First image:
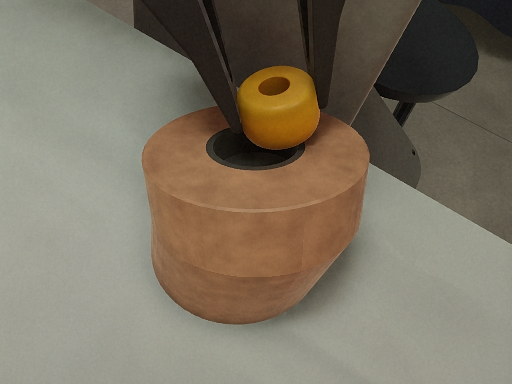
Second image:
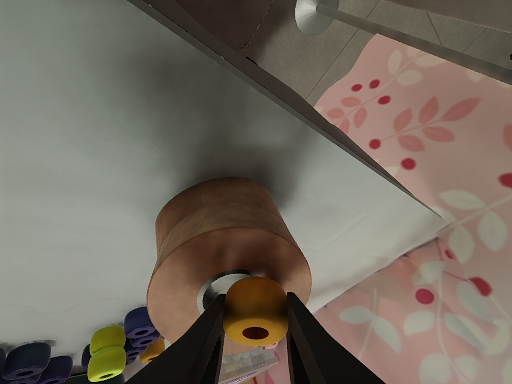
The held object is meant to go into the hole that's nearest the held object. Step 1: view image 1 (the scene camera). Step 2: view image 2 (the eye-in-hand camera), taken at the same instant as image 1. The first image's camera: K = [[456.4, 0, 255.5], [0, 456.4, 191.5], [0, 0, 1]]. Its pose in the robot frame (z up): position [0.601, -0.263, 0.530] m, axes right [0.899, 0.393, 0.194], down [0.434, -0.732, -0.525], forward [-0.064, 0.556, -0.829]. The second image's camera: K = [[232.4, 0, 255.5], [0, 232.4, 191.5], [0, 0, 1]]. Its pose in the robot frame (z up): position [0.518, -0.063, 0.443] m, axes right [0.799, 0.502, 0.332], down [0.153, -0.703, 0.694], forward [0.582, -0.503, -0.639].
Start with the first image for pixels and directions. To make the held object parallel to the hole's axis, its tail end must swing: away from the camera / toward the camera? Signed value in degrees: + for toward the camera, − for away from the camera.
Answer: -14
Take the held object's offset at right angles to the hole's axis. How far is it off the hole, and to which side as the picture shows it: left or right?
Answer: 9.5 mm to the right
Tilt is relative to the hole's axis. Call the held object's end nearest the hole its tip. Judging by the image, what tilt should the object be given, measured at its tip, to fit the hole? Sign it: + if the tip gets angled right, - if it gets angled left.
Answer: -10°
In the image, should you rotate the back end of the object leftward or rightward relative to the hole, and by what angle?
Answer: Rightward, 10°
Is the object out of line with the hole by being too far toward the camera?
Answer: No
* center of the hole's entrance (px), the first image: (255, 145)
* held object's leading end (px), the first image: (282, 127)
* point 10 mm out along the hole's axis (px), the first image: (255, 119)
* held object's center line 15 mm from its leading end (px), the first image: (275, 94)
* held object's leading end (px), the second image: (256, 291)
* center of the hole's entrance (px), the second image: (234, 299)
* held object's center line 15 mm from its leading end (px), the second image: (255, 324)
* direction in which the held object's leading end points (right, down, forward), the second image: [0.02, -0.57, 0.82]
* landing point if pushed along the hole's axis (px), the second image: (255, 286)
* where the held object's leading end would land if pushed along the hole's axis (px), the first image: (281, 136)
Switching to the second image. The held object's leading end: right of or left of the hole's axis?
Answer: right
